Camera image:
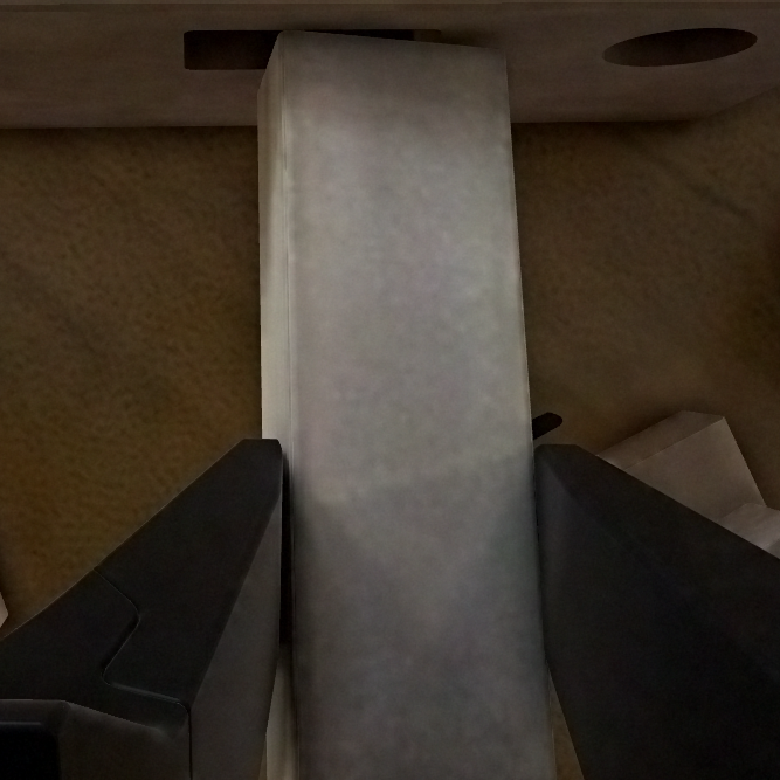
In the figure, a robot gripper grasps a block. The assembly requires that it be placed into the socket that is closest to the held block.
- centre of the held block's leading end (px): [377, 72]
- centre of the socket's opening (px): [306, 50]
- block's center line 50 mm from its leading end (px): [397, 530]
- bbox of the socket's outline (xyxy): [183, 29, 444, 70]
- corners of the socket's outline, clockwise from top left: [183, 30], [444, 29], [412, 68], [184, 70]
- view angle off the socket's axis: 76°
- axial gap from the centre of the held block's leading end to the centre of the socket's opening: 2.8 mm
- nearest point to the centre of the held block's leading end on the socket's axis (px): [307, 76]
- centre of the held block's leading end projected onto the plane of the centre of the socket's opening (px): [377, 46]
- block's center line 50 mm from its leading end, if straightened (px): [388, 526]
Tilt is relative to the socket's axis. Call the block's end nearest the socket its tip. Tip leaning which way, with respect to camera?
Away from the camera.
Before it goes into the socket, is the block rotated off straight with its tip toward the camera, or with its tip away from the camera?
It's rotated with its tip away from the camera.
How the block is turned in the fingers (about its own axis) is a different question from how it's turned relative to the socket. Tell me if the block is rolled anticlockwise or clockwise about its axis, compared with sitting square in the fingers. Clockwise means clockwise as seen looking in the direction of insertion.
clockwise
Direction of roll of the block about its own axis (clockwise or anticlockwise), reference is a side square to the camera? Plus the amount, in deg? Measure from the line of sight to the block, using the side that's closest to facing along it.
clockwise, 17°
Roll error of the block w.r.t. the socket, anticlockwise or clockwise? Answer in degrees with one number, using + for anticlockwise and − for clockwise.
-7
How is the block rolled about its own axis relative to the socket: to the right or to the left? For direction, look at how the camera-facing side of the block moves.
right
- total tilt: 16°
